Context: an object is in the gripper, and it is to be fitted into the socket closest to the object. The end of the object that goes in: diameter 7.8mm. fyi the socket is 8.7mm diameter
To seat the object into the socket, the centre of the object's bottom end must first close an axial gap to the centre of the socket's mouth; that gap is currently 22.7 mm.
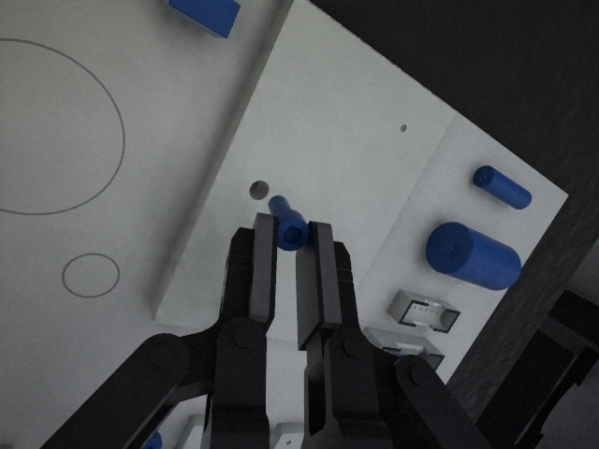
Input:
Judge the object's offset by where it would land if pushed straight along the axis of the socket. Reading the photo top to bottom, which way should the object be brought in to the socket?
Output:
Toward the bottom
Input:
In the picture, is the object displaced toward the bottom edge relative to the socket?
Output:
No
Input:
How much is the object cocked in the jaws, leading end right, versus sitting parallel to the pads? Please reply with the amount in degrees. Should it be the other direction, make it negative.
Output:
-5
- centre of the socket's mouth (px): (259, 190)
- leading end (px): (277, 204)
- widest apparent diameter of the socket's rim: 20 px
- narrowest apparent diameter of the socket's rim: 18 px
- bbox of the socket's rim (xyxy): [249, 181, 268, 199]
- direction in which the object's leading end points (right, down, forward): [-0.23, -0.43, 0.87]
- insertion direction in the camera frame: [-0.43, -0.40, 0.81]
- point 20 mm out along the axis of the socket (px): (276, 207)
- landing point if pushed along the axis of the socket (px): (257, 185)
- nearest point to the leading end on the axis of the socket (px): (279, 209)
